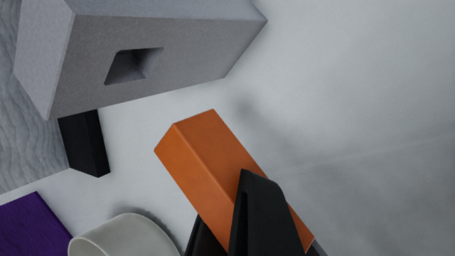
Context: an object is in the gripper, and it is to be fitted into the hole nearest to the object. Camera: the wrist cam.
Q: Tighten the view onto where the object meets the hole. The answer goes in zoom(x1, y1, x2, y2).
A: zoom(40, 0, 270, 230)
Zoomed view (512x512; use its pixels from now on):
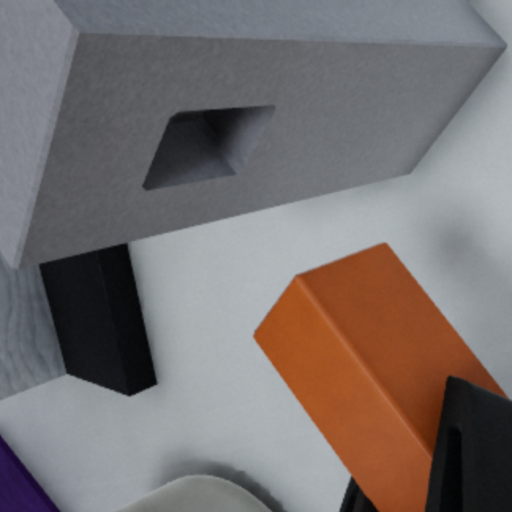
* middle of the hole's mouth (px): (211, 147)
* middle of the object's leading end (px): (319, 285)
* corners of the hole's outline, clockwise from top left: (171, 112), (278, 104), (241, 173), (139, 191)
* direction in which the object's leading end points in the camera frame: [-0.61, -0.77, 0.17]
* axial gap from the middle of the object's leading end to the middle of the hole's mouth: 30.9 mm
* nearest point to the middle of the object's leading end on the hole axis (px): (322, 290)
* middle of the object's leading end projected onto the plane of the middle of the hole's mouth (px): (203, 136)

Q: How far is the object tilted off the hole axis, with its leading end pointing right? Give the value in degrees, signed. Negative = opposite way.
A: 1

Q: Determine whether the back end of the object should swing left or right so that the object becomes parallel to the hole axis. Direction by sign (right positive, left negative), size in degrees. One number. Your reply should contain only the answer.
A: 1

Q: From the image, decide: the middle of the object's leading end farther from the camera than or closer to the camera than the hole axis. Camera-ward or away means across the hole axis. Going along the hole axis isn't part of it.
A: closer

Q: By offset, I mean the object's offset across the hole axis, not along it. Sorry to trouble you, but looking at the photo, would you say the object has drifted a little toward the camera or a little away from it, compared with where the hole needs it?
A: toward

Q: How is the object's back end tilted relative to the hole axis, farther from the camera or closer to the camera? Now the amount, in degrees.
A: 1° farther

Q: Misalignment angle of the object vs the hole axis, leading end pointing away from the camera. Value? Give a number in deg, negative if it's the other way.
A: -1

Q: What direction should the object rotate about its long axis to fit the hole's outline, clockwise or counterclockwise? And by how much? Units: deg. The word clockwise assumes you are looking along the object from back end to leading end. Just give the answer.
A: 1° clockwise
